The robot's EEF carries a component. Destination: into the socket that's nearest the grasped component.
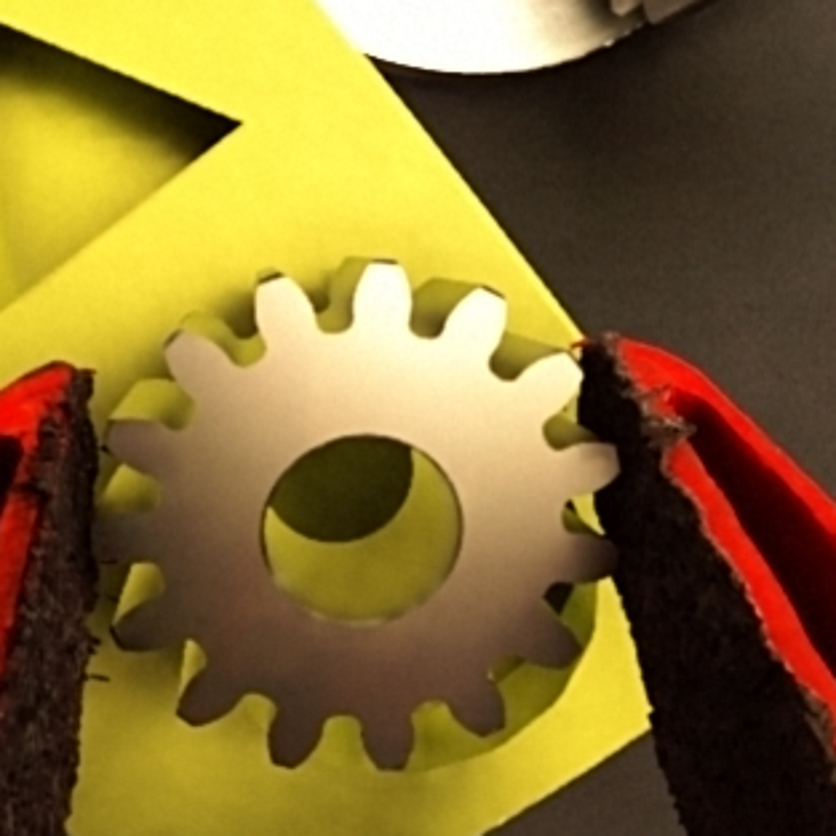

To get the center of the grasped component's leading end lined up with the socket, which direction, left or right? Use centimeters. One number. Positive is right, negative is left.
0.74

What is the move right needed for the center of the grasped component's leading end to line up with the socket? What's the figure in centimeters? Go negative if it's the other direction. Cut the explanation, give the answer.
0.74
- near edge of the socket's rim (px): (414, 413)
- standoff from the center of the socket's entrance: 0.71 cm
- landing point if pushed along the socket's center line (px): (340, 450)
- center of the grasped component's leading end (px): (336, 469)
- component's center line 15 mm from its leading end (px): (350, 503)
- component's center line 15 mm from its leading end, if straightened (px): (327, 516)

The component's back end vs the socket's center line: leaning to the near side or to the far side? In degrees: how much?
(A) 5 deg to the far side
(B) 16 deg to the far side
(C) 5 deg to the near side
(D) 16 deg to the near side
C

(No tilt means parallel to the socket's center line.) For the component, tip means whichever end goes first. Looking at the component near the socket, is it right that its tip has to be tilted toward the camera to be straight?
Yes
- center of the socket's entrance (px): (398, 605)

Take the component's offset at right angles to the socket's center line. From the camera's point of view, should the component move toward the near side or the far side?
Toward the far side.

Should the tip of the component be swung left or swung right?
It should be swung right.

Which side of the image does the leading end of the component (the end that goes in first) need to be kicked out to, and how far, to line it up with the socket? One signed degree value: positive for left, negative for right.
-7°
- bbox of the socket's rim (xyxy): [198, 415, 597, 772]
